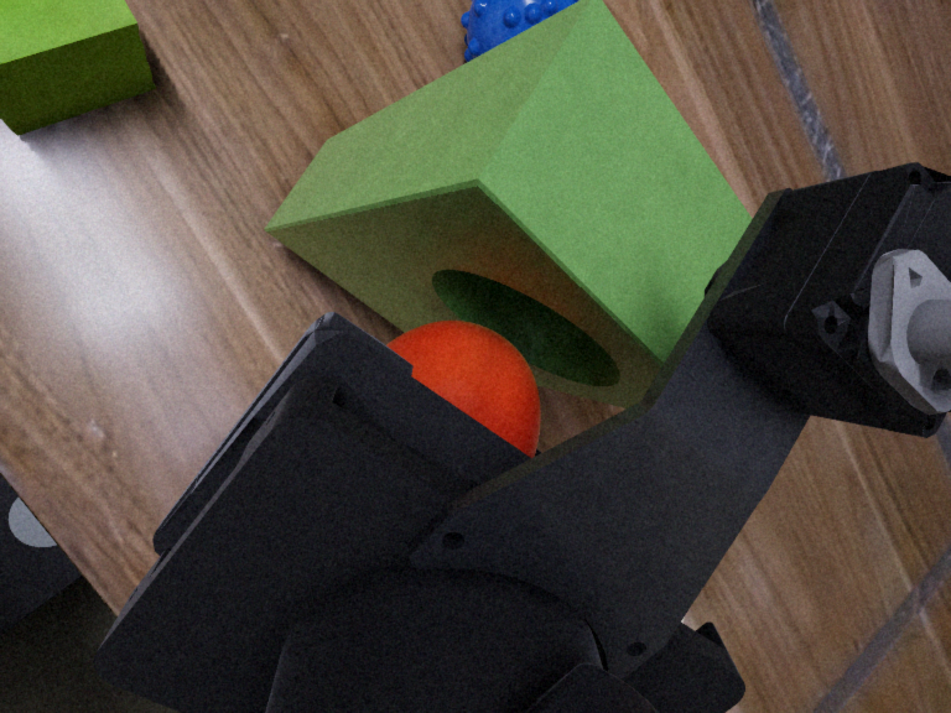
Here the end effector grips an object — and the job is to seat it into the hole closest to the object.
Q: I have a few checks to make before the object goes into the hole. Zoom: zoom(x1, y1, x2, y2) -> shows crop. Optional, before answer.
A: zoom(290, 140, 750, 600)
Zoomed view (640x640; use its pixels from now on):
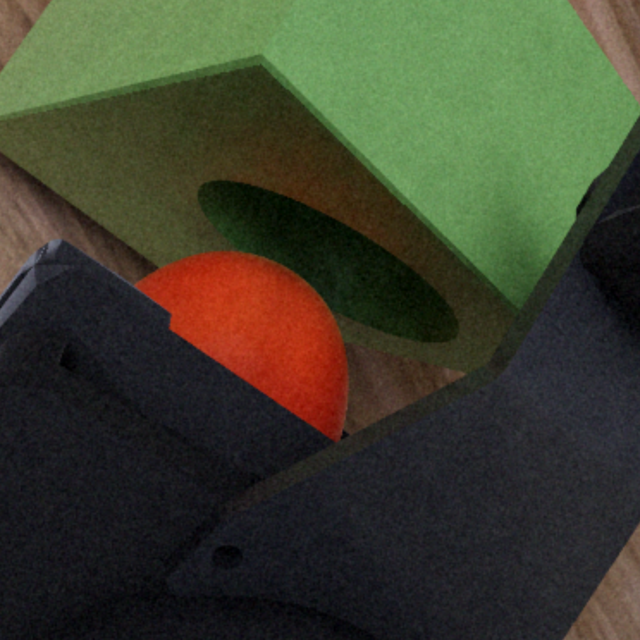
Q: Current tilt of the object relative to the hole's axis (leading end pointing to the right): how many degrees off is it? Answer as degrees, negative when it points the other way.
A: 0
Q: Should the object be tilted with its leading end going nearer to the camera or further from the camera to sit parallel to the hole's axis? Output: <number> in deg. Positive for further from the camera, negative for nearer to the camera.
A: 1
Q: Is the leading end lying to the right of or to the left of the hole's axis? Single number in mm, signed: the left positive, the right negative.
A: 7.1
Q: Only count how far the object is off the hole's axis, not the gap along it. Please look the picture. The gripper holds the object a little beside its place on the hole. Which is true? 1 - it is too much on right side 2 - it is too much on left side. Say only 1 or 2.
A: 2
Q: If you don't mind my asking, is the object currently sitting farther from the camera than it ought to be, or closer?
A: farther
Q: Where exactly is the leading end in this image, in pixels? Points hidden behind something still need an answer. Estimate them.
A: (284, 270)
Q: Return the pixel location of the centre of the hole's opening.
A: (323, 267)
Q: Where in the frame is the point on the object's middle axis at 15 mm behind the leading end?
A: (251, 326)
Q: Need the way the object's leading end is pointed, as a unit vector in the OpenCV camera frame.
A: [0.49, -0.85, 0.18]
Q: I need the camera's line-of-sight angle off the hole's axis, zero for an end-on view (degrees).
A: 74
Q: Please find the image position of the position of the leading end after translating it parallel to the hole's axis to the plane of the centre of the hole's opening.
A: (288, 262)
